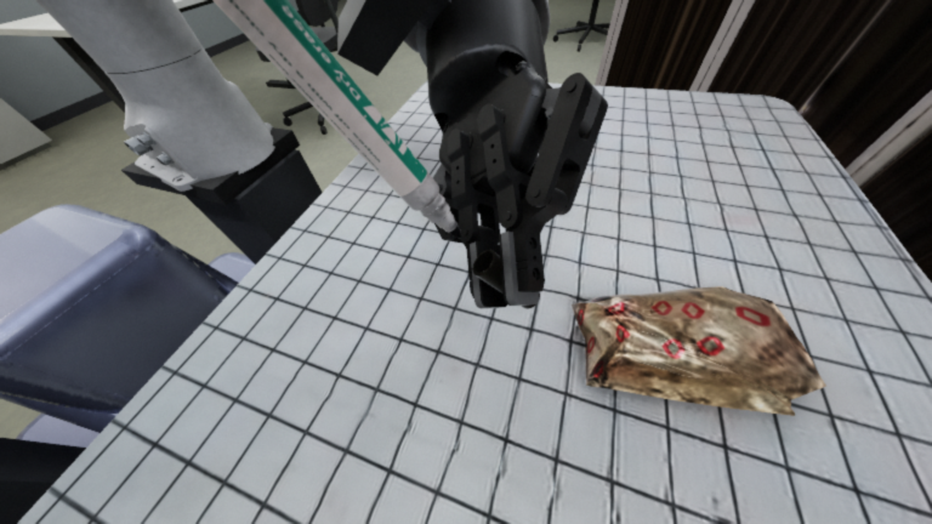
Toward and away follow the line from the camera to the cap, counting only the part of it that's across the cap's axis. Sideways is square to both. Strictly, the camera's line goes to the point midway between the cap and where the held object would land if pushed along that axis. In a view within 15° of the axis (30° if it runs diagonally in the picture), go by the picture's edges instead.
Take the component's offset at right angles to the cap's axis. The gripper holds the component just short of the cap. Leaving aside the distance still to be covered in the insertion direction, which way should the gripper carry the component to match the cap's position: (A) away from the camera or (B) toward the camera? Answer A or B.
B

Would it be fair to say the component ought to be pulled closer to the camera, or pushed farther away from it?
pulled

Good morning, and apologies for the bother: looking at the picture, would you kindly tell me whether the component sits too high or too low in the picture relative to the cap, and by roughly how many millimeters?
Too high, by 2.8 mm

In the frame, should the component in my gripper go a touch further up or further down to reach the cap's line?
down

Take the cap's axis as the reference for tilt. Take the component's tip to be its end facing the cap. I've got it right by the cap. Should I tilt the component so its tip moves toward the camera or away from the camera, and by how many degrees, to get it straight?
Tip toward the camera, 6°

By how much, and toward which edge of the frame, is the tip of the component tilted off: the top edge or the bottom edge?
8° toward the bottom edge

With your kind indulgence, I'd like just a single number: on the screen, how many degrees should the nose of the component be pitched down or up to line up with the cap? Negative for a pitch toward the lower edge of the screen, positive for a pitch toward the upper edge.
+8°
